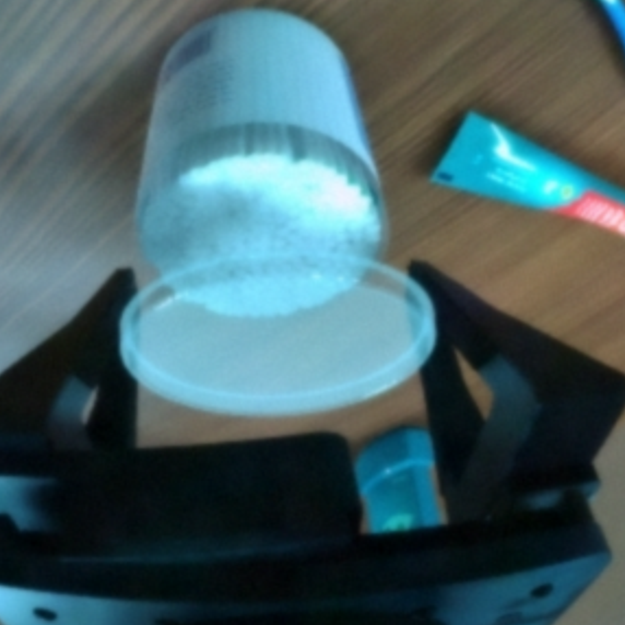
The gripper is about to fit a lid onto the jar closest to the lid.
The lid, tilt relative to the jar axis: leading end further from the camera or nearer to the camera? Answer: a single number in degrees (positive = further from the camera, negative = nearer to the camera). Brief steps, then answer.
Leading end at (278, 339)
10 mm back along its center line: (280, 374)
If it were straight, that would be at (280, 372)
The difference has a component of 2.2 px further from the camera
At about 2.02 px/mm, that's 2.2 / 2.02 = 1.1 mm
Its rear end leans asin(1.1 / 10) = 6° that way, so its leading end points nearer to the camera
Answer: -6
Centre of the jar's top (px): (261, 248)
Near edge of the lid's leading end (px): (273, 248)
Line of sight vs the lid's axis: 62°
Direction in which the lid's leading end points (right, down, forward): [-0.07, -0.71, 0.70]
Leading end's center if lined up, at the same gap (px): (266, 339)
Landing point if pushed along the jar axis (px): (271, 248)
